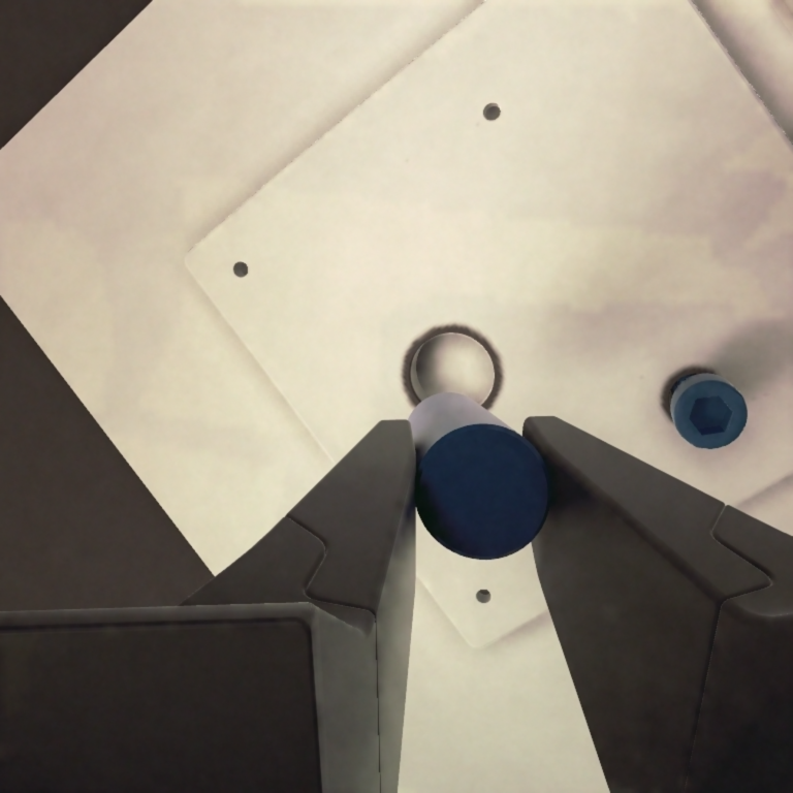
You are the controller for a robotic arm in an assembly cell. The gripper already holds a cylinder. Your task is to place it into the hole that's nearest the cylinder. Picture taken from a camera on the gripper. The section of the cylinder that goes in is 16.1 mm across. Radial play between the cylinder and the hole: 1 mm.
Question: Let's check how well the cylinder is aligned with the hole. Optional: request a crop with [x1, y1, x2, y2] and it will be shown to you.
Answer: [270, 240, 650, 620]
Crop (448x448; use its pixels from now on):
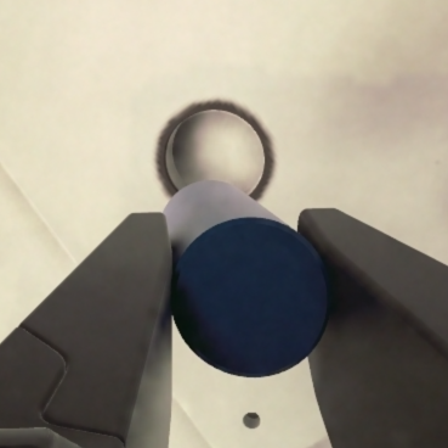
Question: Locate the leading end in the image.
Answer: (211,233)
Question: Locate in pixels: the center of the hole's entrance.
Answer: (214,160)
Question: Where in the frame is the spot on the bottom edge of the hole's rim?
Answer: (213,209)
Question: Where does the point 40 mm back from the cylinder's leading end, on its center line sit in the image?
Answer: (242,281)
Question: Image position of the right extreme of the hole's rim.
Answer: (264,161)
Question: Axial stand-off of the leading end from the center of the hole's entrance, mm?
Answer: Unclear when looking along the axis: roughly 22 to 40 mm. A side view would settle it.
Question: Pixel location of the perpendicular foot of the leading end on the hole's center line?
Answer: (188,201)
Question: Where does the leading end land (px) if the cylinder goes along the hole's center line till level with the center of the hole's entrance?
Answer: (232,186)
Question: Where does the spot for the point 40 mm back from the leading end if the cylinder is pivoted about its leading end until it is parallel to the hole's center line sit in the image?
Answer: (165,331)
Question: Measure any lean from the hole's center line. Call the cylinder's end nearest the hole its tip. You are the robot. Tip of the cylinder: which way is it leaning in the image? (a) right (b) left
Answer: b
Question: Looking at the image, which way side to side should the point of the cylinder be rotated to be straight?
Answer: Right
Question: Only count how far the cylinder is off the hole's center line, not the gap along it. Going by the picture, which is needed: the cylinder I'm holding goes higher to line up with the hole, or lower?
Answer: higher
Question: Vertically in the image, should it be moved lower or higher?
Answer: Higher
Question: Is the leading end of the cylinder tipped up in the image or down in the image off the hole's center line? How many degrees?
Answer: Down, 8 deg
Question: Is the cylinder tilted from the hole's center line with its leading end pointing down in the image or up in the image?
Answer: Down
